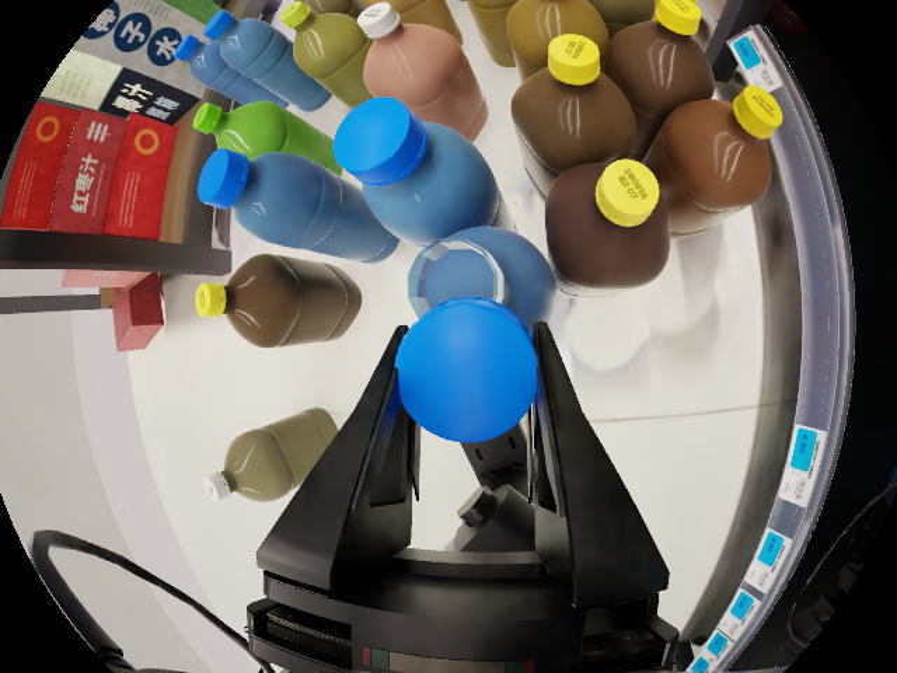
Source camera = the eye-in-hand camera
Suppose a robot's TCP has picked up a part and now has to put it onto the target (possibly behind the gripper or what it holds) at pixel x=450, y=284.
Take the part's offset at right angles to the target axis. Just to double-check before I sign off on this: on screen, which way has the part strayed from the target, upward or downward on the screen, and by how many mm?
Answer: Downward, 27.8 mm

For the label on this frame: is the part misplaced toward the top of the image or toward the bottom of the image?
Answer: Bottom

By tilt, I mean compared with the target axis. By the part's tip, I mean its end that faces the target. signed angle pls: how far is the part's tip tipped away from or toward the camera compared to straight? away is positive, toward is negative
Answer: +10°

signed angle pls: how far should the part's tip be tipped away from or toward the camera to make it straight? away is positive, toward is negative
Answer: -10°

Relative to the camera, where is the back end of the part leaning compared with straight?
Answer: Toward the camera

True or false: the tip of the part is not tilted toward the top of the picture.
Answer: False

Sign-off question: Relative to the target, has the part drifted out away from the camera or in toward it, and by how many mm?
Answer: In toward the camera, 8.5 mm

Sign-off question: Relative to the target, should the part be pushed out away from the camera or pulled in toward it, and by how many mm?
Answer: Out away from the camera, 8.5 mm
